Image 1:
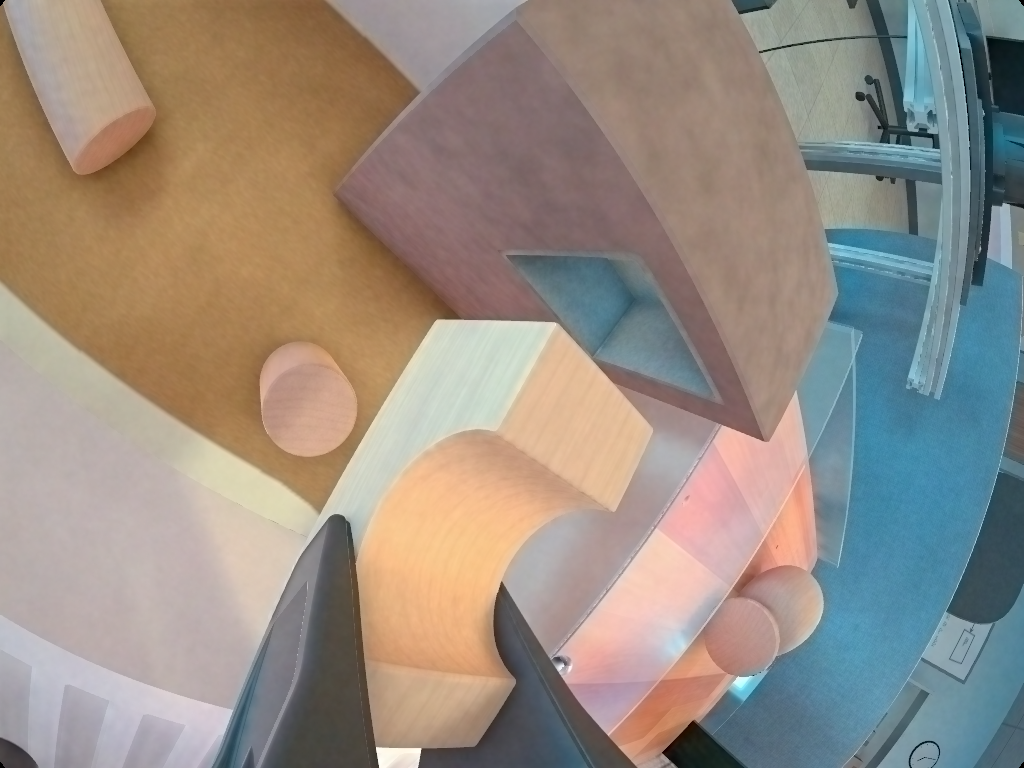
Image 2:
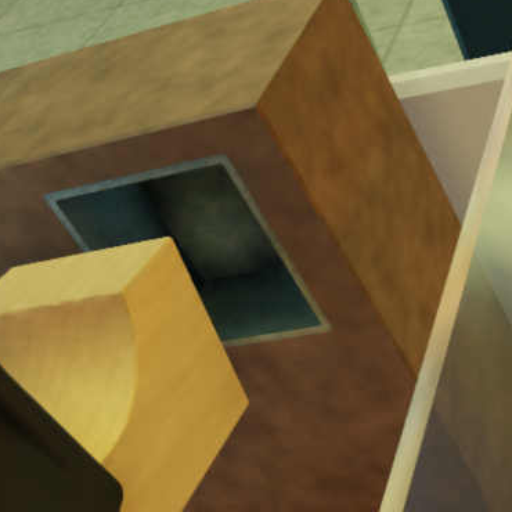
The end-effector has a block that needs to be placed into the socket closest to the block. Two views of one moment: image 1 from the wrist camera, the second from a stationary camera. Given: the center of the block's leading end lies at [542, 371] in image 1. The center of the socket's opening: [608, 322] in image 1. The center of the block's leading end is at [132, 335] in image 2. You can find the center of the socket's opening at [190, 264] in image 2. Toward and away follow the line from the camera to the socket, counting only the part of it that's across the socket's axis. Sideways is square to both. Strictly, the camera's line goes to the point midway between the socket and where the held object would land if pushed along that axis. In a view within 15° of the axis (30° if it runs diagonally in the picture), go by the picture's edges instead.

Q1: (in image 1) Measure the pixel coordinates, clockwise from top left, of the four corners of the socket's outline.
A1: [504, 254], [635, 259], [716, 399], [592, 357]
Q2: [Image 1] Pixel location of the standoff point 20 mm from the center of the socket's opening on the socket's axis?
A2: [540, 412]
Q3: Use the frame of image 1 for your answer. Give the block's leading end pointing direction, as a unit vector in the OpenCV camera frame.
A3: [0.48, -0.84, 0.24]
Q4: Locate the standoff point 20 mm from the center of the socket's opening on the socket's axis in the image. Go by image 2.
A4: [137, 353]
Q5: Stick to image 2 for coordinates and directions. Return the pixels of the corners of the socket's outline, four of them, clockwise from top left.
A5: [54, 200], [222, 162], [322, 325], [163, 350]
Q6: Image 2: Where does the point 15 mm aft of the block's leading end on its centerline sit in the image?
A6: [82, 394]
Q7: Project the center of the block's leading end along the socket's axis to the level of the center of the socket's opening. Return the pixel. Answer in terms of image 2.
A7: [171, 271]
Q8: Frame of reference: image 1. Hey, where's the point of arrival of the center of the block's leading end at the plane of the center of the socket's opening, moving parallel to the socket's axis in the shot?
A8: [593, 305]
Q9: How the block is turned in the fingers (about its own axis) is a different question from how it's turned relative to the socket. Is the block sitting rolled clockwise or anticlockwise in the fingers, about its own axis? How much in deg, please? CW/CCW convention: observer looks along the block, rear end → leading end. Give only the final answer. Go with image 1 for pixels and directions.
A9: 5° clockwise
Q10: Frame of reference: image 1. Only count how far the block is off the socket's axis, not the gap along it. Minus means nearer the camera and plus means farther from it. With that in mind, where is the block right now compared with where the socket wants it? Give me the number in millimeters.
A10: -2 mm
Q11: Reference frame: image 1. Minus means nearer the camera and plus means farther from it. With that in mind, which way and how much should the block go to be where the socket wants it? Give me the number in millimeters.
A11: +2 mm
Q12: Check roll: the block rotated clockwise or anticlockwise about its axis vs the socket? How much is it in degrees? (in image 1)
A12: 2° clockwise
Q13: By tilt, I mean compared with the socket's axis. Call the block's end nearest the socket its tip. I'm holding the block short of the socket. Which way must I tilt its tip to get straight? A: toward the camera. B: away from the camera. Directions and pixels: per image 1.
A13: A
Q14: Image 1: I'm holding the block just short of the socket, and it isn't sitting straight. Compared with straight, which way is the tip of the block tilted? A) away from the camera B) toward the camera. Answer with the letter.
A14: A
